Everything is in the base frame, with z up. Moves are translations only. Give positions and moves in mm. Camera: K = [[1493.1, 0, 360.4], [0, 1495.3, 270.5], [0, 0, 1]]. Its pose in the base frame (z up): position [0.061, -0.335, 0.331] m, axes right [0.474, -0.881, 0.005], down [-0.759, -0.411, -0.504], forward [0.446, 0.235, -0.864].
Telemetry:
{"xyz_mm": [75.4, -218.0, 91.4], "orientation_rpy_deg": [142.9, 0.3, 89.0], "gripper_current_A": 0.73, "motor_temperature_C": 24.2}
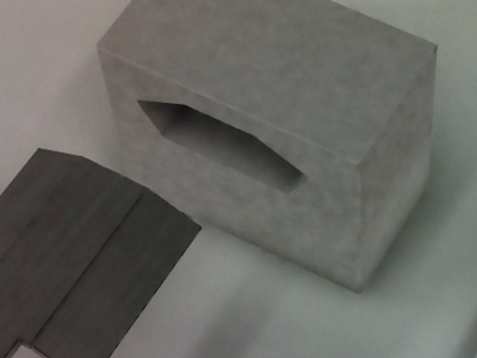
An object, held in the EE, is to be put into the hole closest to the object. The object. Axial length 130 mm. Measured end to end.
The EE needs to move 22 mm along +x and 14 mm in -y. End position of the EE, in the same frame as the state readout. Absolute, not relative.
[97.4, -232.0, 91.4]
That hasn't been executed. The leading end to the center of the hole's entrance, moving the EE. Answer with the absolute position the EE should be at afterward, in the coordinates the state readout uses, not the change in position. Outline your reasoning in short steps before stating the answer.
Now at [75.4, -218.0, 91.4]
Move by [22.1, -9.1, -5.6]
x: 75.4 + 22.1 = 97.5
y: -218.0 - 9.1 = -227.1
z: 91.4 - 5.6 = 85.8
Answer: [97.5, -227.1, 85.8]
